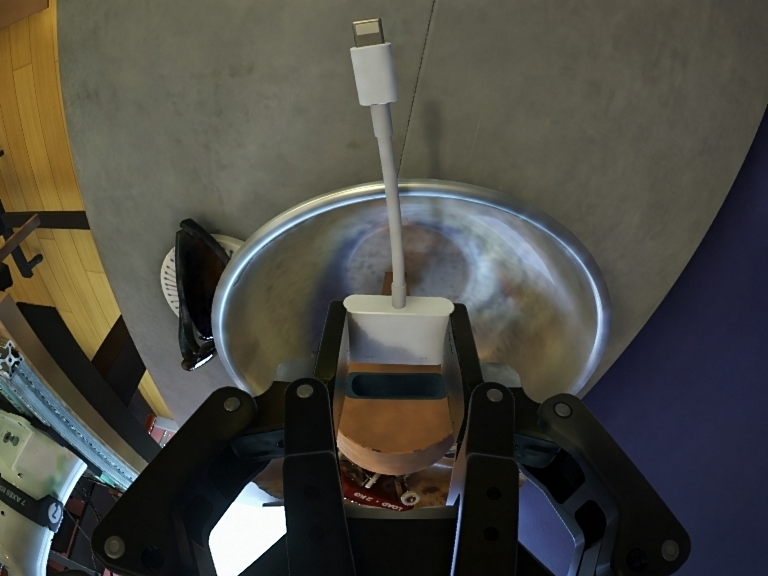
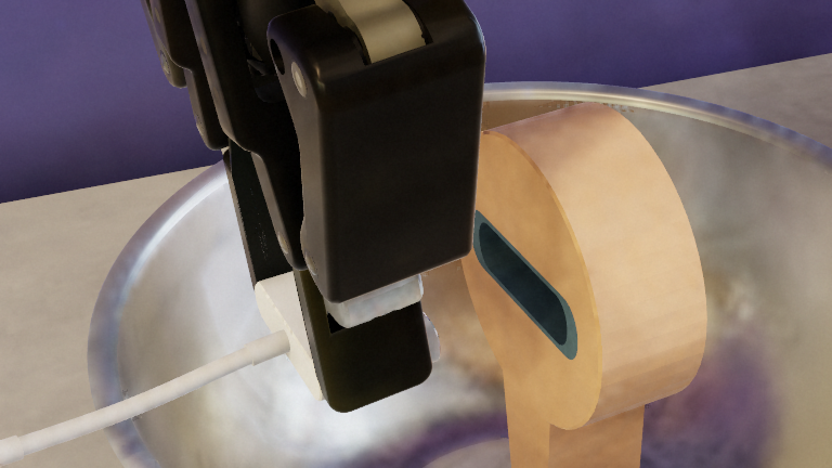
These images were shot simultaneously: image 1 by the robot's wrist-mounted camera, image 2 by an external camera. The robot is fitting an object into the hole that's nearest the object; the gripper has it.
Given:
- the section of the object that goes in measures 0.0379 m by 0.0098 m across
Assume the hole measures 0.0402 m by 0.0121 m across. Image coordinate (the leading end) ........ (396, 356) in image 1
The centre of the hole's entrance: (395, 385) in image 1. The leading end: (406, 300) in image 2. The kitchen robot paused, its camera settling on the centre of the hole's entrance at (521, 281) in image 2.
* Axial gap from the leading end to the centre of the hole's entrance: 27.4 mm
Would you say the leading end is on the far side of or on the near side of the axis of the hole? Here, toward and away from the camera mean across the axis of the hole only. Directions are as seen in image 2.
Near side
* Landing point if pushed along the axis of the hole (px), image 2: (521, 264)
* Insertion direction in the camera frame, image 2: [0.90, -0.27, 0.33]
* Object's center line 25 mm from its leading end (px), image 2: (294, 332)
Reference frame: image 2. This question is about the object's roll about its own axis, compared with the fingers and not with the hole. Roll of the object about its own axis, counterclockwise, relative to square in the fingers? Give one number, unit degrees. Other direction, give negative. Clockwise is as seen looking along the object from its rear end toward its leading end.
-1
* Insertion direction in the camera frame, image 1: [0.00, 0.76, 0.65]
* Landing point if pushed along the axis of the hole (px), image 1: (394, 394)
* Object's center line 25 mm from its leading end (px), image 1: (398, 311)
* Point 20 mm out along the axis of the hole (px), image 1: (396, 358)
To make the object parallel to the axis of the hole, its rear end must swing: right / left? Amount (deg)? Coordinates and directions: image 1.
1 degree left
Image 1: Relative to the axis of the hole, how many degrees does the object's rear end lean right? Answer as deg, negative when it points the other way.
1
